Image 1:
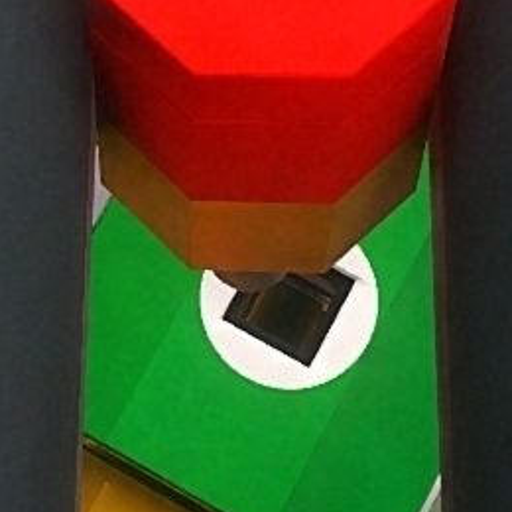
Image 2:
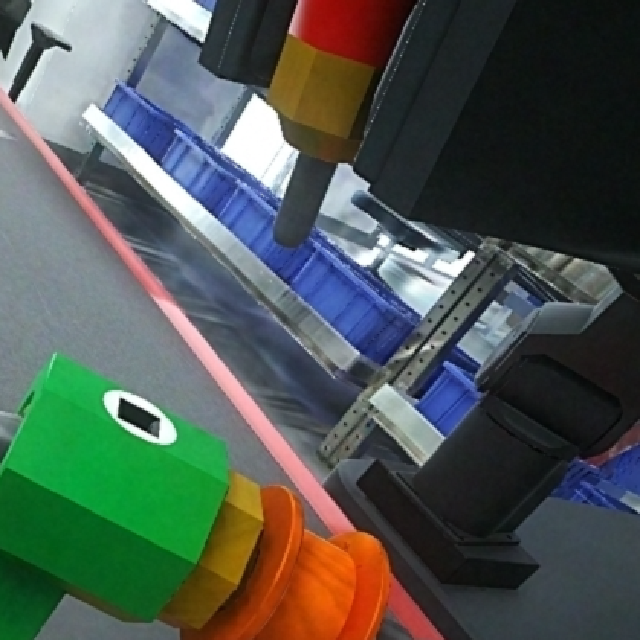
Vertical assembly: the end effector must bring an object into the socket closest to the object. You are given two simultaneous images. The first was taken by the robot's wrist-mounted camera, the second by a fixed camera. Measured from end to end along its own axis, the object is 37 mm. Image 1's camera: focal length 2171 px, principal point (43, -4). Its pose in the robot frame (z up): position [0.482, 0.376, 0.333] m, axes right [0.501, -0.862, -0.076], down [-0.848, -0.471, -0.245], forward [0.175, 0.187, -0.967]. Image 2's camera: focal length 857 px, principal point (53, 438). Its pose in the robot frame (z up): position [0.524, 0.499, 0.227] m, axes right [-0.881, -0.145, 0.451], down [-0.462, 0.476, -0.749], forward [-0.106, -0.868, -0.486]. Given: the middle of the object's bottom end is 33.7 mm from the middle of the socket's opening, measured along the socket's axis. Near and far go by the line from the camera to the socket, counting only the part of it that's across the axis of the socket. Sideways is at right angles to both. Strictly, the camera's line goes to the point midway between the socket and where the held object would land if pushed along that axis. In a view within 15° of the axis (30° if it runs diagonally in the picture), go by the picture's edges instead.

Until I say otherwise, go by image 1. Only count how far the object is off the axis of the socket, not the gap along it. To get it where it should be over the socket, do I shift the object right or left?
right
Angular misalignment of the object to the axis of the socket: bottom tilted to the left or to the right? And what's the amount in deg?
Left, 1 degree
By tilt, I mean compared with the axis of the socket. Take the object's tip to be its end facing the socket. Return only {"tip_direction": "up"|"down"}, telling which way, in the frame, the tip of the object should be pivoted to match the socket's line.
{"tip_direction": "up"}
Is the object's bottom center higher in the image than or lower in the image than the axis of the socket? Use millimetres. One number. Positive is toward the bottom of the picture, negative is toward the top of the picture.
1.7
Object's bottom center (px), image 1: (248, 265)
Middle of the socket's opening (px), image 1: (289, 299)
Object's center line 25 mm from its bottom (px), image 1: (262, 53)
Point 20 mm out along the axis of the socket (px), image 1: (299, 265)
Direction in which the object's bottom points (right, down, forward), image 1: [0.05, 0.52, 0.85]
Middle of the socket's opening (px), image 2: (140, 416)
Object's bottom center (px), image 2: (285, 244)
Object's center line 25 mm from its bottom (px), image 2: (360, 48)
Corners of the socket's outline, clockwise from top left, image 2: (122, 397), (159, 417), (158, 436), (119, 416)
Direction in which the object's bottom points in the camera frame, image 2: [-0.18, 0.78, 0.61]
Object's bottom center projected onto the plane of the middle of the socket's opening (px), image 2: (157, 432)
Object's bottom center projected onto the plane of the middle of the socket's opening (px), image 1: (241, 322)
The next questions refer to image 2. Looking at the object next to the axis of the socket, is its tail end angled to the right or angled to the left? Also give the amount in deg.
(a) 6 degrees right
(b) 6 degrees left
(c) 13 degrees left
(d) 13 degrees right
c
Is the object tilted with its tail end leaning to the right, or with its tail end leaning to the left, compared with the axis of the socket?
Left
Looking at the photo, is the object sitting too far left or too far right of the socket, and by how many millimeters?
Too far right, 3.6 mm
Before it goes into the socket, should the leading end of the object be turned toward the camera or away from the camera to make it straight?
toward
